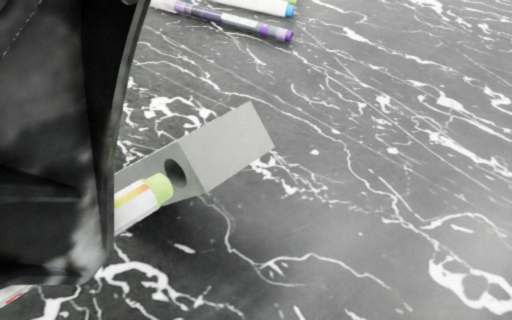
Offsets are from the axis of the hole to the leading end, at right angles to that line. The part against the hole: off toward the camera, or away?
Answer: toward the camera
